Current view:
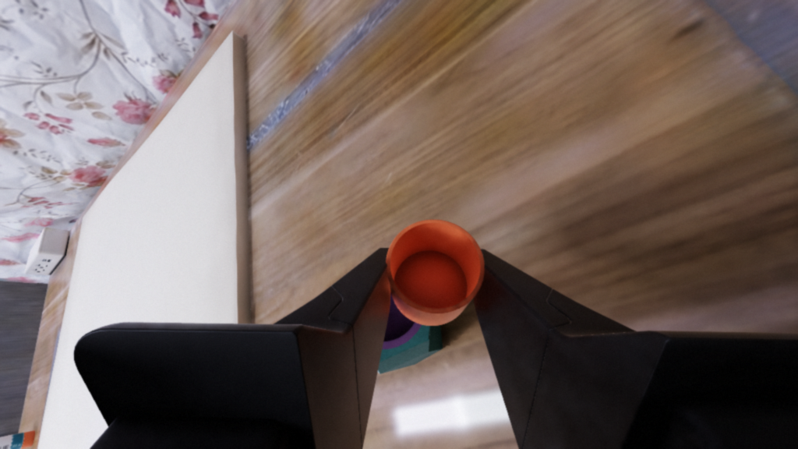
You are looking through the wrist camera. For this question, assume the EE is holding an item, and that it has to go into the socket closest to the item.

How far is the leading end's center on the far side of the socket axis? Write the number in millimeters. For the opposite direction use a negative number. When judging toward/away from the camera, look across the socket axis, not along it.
-7.7

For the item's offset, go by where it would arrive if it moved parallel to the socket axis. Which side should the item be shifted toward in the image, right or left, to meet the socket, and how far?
Left, 19.5 mm

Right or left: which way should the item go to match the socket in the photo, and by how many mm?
Left, 19.5 mm

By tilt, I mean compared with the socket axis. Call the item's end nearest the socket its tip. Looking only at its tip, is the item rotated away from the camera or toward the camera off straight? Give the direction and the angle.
Away from the camera, 9°

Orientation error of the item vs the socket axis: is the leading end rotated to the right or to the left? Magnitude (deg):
1 deg left
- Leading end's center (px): [430, 285]
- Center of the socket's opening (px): [384, 306]
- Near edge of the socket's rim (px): [386, 341]
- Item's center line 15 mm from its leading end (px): [432, 273]
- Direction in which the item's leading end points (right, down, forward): [0.03, 0.44, 0.90]
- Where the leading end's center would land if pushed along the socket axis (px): [428, 317]
